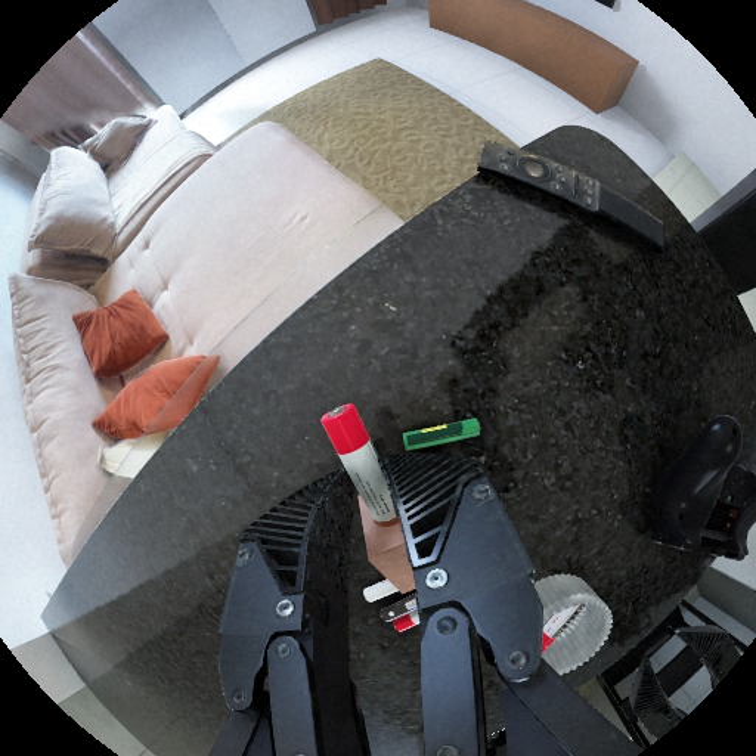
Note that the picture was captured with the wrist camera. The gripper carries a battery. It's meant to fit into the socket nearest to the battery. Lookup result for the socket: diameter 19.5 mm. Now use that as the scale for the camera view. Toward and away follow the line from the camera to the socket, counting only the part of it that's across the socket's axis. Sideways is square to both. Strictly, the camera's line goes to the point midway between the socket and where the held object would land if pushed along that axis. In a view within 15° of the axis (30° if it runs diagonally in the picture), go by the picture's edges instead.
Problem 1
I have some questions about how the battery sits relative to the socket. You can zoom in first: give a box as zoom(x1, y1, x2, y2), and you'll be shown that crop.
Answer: zoom(290, 410, 460, 580)
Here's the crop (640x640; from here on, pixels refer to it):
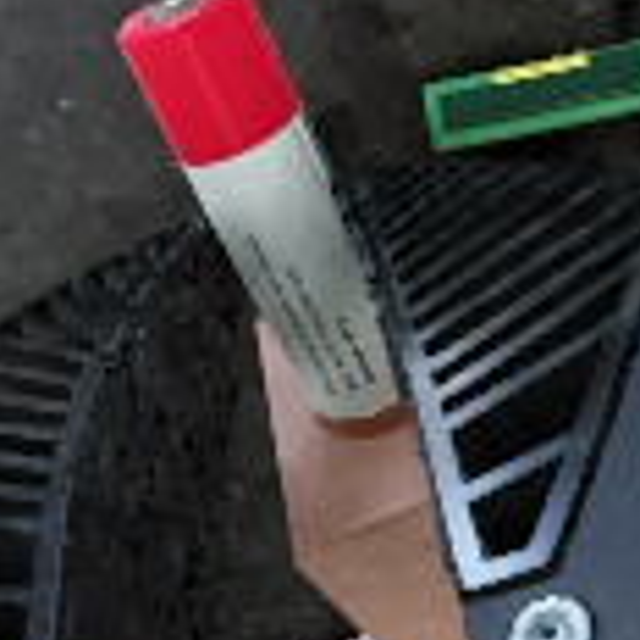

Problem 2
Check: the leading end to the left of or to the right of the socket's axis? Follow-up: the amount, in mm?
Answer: 1.9 mm left

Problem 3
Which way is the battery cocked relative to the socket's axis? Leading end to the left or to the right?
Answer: Left

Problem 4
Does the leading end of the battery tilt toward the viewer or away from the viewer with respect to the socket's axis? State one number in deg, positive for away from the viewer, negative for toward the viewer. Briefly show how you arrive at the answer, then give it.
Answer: Leading end at (368, 380)
30 mm back along its center line: (257, 165)
If it were straight, that would be at (239, 197)
The difference has a component of 20.4 px away from the viewer
At about 4.85 px/mm, that's 20.4 / 4.85 = 4.2 mm
Its tail end leans asin(4.2 / 30) = 8° that way, so its leading end points toward the viewer
Final answer: -8
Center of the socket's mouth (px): (383, 372)
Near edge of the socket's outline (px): (417, 418)
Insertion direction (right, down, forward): [0.45, 0.83, 0.34]
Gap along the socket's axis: 1.6 mm
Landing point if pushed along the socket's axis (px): (374, 388)
